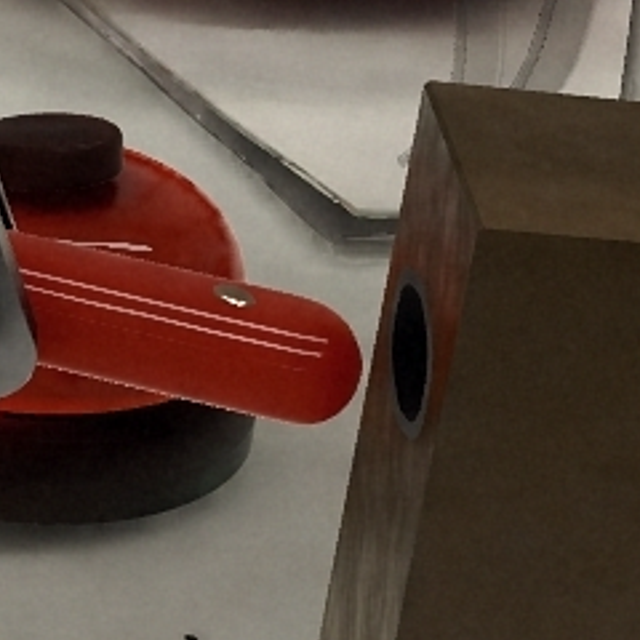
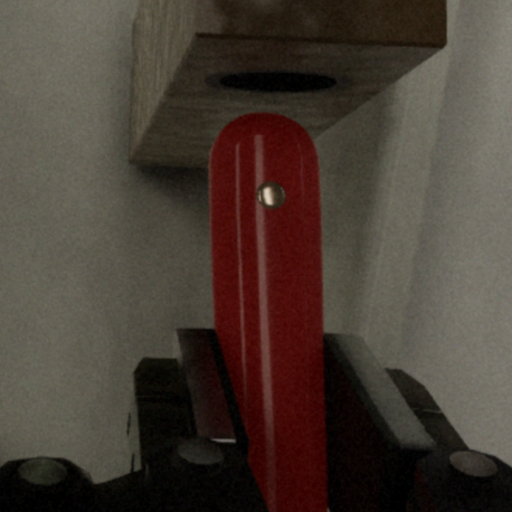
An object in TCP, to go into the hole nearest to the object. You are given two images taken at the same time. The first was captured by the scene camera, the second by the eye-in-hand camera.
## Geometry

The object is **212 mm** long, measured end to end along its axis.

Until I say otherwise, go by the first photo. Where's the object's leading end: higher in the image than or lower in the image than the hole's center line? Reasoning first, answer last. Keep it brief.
Leading end at (358, 373), hole at (409, 352)
Gap along the axis ≈ 4.6 mm
Pushed straight in, it lands at (400, 377)
Its miss has a component of 25.6 px toward the bottom of the picture
Scale that way ≈ 9.44 px/mm
Offset = 25.6 / 9.44 = 2.7 mm
So: Lower
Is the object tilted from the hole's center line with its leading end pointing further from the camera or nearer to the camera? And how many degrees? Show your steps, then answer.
If it were straight, the object would be seen about 79° from end-on
It's seen about 74° from end-on
Its back end leans 79 - 74 = 5° nearer to the camera, so its leading end points further from the camera
So: Further, 5°
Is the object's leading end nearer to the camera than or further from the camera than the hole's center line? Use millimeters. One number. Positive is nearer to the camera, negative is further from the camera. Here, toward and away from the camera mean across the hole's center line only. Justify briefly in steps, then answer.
The first photo: leading end at (358, 373), hole at (409, 352)
The second photo: leading end at (261, 114), hole at (277, 82)
Let g be the gap along the axis, d the offset away from the first photo's camera, and s the offset downward in the first photo
s ≈ 2.7 mm
In the first photo it looks 5.2 mm out along the axis: 0.98 g + 0.21 d = 5.2
In the second photo it looks -2.5 mm across the axis (right is positive): -0.96 d + 0.27 s = -2.5
Solving: g = 4.6 mm, d = 3.4 mm
So: -3.4
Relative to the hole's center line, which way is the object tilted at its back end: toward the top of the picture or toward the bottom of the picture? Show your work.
Leading end at (358, 373)
30 mm back along its center line: (85, 311)
If it were straight, that would be at (75, 351)
The difference has a component of 41.4 px toward the top of the picture
At about 9.67 px/mm, that's 41.4 / 9.67 = 4.3 mm
Its back end leans asin(4.3 / 30) = 8° that way, so its leading end points toward the bottom of the picture
So: Up
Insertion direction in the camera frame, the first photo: [0.96, 0.08, 0.27]
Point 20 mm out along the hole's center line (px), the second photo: (276, 204)
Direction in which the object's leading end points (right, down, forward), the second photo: [0.04, -0.95, 0.31]
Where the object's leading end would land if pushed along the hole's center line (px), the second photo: (262, 87)
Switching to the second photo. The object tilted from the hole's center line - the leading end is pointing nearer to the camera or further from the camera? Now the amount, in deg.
Further, 9°
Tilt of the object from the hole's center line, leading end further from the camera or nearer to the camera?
Further
